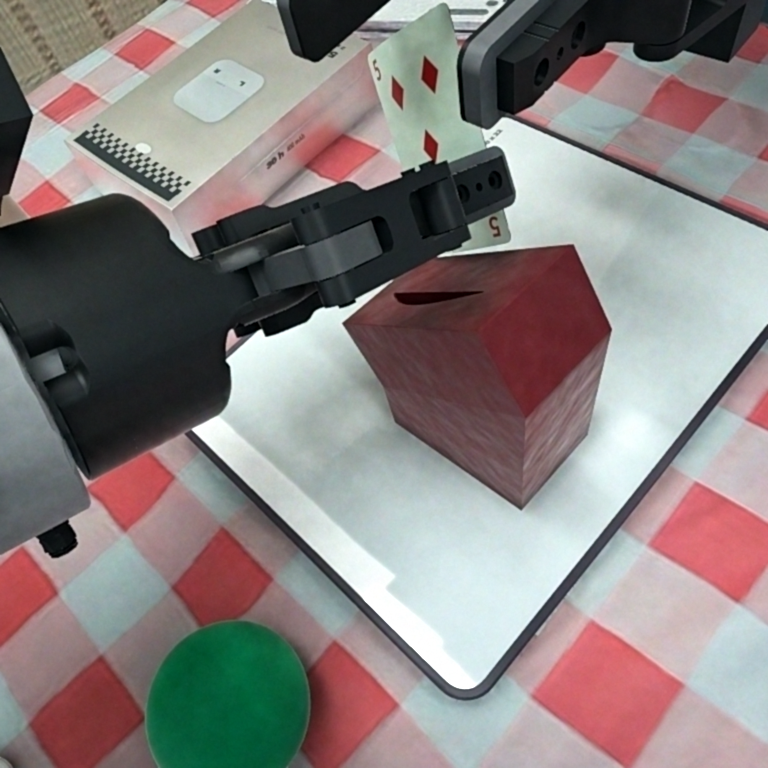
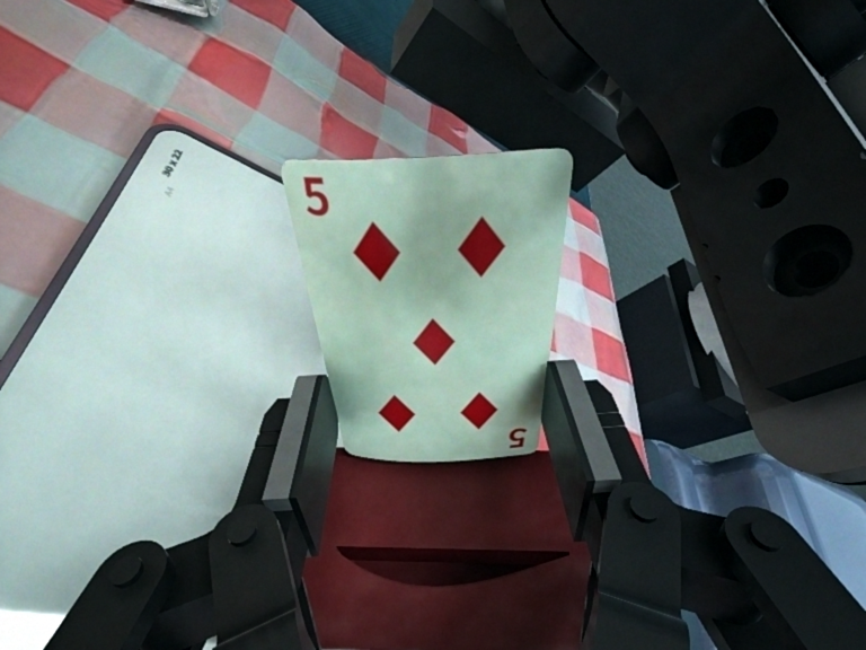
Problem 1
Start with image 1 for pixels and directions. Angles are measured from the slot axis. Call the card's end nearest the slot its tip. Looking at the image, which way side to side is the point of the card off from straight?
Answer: Left
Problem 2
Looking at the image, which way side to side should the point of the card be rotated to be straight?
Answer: Right
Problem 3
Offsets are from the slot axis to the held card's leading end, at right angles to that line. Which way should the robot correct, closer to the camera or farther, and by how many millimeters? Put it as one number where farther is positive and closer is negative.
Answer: -17.8 mm
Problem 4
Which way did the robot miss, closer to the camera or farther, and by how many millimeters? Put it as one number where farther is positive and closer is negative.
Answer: +17.8 mm
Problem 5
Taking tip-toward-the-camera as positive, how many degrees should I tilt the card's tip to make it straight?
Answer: -10 degrees
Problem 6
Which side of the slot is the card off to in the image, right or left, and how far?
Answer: Right, 22.5 mm
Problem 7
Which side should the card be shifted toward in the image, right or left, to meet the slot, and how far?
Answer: Left, 22.5 mm
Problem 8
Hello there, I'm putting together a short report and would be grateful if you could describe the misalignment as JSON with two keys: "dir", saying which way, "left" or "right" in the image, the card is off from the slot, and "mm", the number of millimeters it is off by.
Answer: {"dir": "right", "mm": 22.5}
